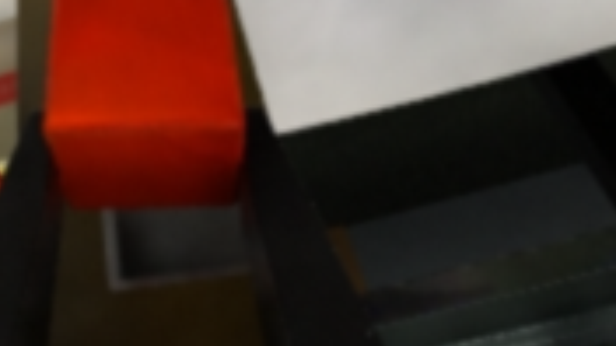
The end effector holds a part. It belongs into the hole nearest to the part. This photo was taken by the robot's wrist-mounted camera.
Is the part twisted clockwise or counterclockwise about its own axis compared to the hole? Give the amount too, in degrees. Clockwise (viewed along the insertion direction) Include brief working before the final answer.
Across its leading end, its midline runs from (71, 136) to (229, 132)
Matched to the hole, that would run from (71, 144) to (228, 123)
So it's rolled about 6° clockwise
=> Clockwise, 6°
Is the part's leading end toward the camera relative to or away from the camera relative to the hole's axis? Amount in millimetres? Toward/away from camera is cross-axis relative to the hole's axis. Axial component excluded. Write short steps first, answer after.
Leading end at (149, 134), hole at (180, 198)
Gap along the axis ≈ 30.7 mm
Pushed straight in, it lands at (157, 202)
Its miss has a component of 2.4 px toward the camera
Scale that way ≈ 4.54 px/mm
Offset = 2.4 / 4.54 = 0.5 mm
=> Toward, 0.5 mm
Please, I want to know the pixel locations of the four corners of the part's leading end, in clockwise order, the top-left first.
(75, 72), (222, 66), (239, 208), (67, 211)
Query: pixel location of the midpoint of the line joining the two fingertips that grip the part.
(138, 118)
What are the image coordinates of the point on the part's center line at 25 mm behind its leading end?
(141, 59)
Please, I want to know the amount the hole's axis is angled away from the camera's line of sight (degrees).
23°
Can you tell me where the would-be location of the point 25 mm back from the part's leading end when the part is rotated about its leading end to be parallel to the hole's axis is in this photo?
(141, 60)
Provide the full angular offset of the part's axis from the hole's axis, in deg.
0°
